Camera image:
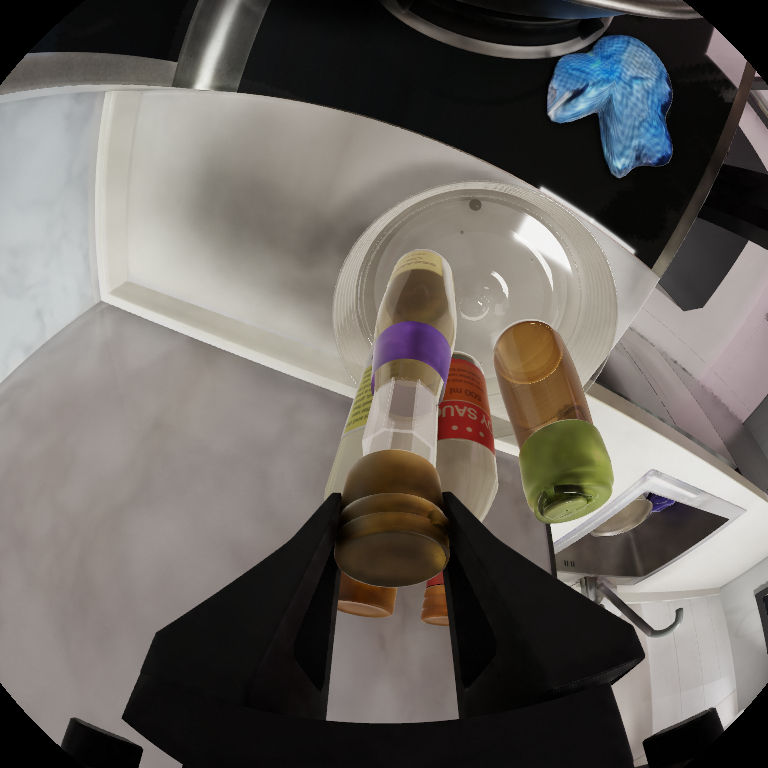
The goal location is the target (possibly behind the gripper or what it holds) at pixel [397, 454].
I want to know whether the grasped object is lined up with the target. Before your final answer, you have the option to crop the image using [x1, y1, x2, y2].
[260, 380, 510, 630]
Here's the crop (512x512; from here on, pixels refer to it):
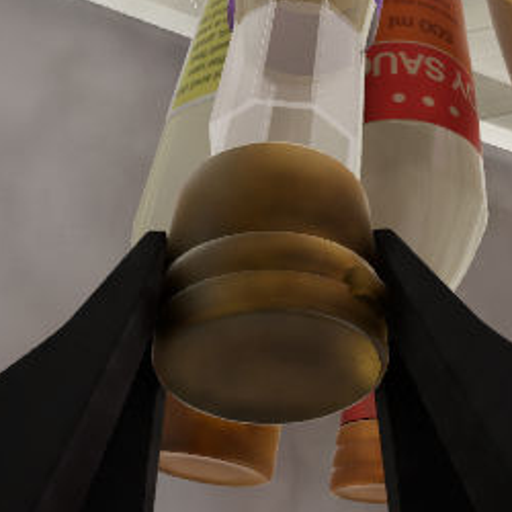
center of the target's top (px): [282, 152]
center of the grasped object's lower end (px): [271, 214]
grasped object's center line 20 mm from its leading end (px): [270, 304]
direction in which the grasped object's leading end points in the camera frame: [0.02, -0.46, 0.89]
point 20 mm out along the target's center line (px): [267, 243]
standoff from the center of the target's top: 12 mm
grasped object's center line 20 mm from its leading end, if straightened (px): [254, 315]
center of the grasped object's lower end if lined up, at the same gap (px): [273, 204]
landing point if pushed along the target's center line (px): [279, 163]
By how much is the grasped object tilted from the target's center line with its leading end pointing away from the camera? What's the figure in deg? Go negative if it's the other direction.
+11
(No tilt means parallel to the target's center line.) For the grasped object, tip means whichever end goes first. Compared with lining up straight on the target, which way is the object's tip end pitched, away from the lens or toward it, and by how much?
Away from the lens, 11°
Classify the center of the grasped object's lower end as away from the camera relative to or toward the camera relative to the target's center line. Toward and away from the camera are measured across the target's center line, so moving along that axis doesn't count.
away
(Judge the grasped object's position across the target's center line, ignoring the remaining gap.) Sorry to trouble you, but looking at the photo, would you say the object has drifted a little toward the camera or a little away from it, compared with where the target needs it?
away
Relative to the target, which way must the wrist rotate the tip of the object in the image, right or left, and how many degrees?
Right, 6 degrees
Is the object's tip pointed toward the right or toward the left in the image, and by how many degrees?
Toward the left, 6°
